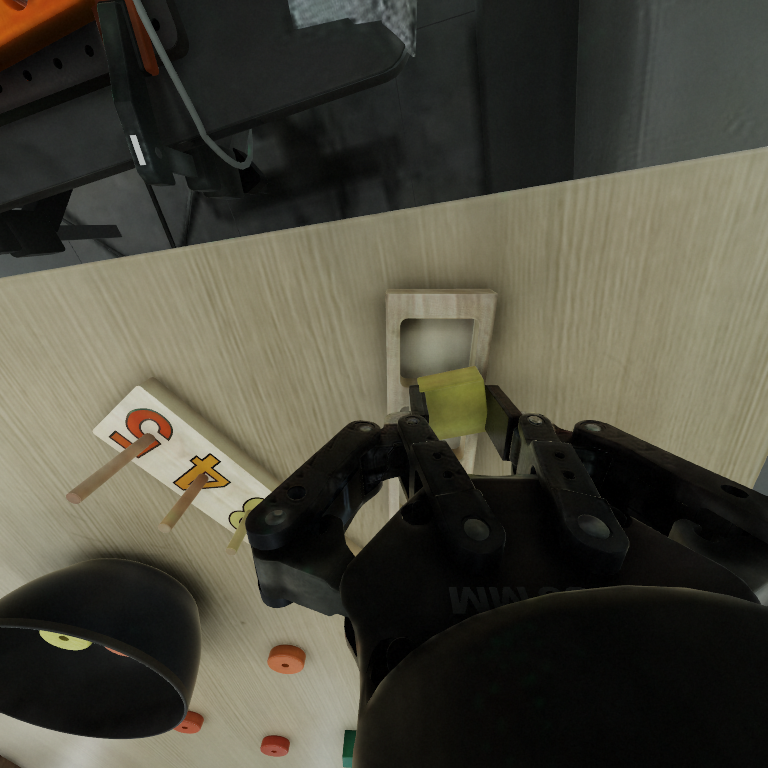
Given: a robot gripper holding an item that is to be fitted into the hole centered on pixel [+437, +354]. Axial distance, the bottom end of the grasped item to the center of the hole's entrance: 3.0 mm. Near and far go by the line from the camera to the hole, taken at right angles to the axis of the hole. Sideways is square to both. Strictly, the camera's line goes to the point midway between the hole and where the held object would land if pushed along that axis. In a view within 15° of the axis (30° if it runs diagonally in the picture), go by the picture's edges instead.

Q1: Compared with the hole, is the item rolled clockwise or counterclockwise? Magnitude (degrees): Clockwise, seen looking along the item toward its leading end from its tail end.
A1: 14° counterclockwise

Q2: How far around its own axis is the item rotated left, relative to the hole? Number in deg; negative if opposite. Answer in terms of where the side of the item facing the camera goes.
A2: +14

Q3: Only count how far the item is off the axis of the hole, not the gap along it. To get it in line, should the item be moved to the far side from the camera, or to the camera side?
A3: To the camera side, 24.0 mm.

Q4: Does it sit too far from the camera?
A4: Yes.

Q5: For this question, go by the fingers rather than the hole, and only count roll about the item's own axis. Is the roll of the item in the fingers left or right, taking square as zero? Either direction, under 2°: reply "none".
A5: Left

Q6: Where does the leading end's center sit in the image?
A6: [450, 396]

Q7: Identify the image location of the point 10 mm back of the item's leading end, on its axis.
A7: [453, 405]

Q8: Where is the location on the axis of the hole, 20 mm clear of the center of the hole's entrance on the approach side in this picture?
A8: [442, 370]

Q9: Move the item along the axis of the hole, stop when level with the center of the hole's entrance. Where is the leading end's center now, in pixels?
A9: [449, 393]
